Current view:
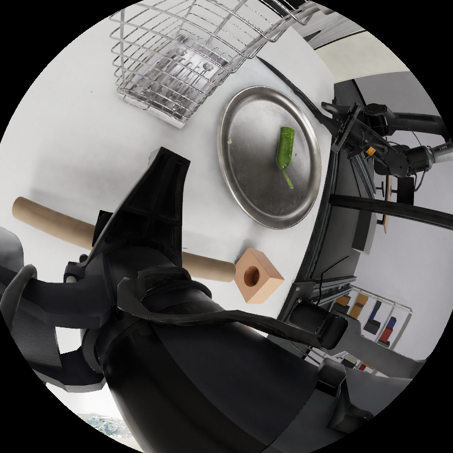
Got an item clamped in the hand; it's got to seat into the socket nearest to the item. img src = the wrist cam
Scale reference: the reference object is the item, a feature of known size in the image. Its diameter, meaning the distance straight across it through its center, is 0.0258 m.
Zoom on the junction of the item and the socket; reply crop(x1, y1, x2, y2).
crop(170, 250, 290, 370)
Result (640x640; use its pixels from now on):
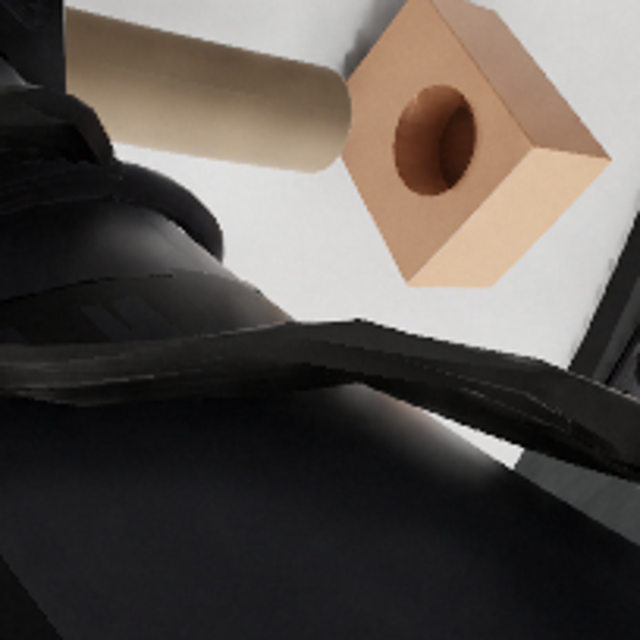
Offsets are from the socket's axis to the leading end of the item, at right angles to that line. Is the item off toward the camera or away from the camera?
away from the camera
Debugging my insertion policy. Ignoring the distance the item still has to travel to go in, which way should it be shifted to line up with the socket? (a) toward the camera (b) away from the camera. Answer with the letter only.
a
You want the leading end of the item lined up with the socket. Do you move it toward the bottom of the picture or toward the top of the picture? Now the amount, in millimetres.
Up, 1 mm
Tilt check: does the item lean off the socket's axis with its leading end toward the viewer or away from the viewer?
Toward
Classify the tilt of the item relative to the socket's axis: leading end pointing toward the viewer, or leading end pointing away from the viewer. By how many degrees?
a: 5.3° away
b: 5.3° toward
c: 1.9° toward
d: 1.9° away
b
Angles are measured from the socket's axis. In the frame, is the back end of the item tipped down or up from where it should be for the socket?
down
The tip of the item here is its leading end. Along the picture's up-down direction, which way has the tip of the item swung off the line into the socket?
Upward
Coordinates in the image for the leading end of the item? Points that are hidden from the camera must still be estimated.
(325, 121)
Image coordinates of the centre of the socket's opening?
(433, 140)
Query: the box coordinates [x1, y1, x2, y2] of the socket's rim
[393, 84, 476, 196]
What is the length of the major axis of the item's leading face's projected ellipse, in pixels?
105 px
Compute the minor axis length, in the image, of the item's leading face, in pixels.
58 px
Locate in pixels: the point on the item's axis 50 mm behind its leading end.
(129, 84)
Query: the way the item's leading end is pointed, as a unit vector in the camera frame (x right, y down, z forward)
[0.84, 0.28, 0.47]
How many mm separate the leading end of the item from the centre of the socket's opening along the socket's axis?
33 mm
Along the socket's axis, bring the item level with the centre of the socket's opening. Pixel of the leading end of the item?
(423, 140)
